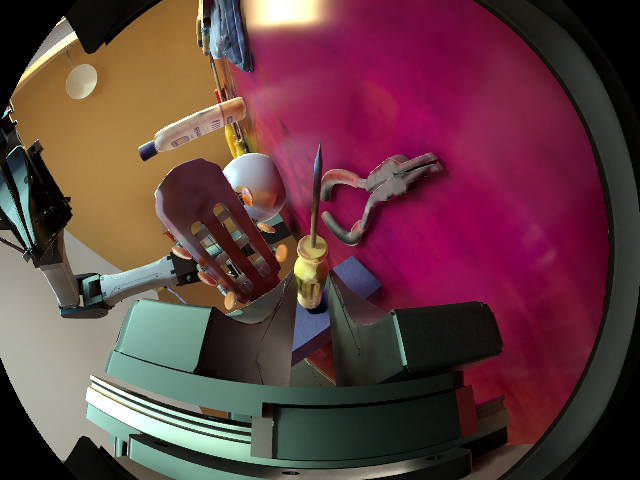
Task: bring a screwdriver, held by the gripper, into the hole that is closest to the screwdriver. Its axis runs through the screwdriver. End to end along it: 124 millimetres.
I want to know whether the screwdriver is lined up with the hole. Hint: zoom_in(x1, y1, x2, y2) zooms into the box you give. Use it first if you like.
zoom_in(280, 250, 380, 350)
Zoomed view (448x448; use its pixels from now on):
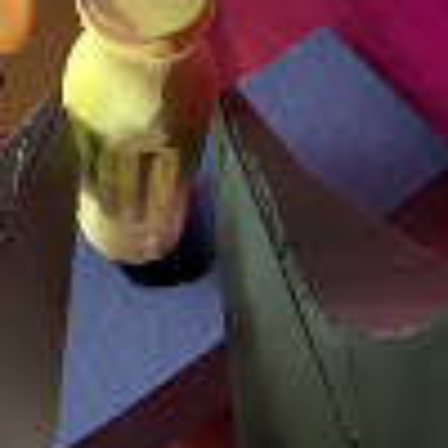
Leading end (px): (132, 217)
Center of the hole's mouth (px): (164, 234)
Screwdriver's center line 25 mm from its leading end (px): (136, 150)
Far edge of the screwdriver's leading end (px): (122, 172)
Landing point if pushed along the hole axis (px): (136, 234)
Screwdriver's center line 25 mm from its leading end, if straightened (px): (112, 146)
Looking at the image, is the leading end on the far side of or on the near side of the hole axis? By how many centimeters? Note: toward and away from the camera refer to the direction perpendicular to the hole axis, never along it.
0.12 cm to the far side
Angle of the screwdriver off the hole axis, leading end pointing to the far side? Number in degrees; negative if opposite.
3.4
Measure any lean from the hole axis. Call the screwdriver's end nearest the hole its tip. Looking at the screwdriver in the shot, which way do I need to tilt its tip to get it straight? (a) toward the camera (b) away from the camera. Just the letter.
a
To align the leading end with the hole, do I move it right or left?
Right
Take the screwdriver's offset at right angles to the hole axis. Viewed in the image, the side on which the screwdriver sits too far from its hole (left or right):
Left
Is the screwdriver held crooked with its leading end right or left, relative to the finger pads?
Left
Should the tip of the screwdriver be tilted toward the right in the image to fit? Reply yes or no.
yes
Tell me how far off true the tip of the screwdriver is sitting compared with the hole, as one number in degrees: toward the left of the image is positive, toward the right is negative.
7.4°
